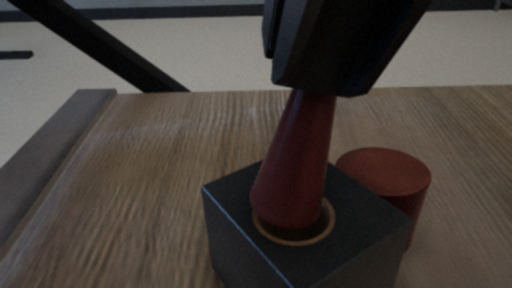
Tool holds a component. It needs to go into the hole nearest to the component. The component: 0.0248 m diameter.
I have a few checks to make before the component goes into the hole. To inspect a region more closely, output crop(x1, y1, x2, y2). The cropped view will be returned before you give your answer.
crop(150, 10, 410, 270)
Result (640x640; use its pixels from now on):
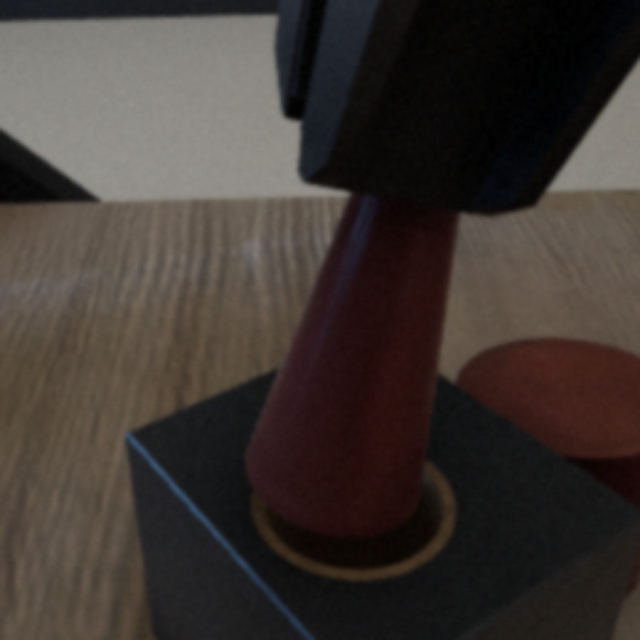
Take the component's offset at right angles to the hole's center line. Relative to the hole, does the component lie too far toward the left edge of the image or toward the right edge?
It lies too far toward the left edge.
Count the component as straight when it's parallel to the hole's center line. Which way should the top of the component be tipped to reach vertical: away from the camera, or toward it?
toward
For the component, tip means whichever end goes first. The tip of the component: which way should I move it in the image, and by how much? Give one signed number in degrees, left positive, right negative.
-11°
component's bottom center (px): (332,474)
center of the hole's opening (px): (352,500)
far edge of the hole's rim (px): (354,442)
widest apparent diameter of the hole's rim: 181 px
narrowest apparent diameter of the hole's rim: 127 px
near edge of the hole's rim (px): (351,569)
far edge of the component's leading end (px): (334,421)
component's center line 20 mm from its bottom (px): (363,358)
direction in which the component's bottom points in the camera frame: [-0.16, 0.83, 0.53]
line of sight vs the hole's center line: 46°
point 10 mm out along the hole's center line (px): (355,447)
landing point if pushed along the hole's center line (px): (331,500)
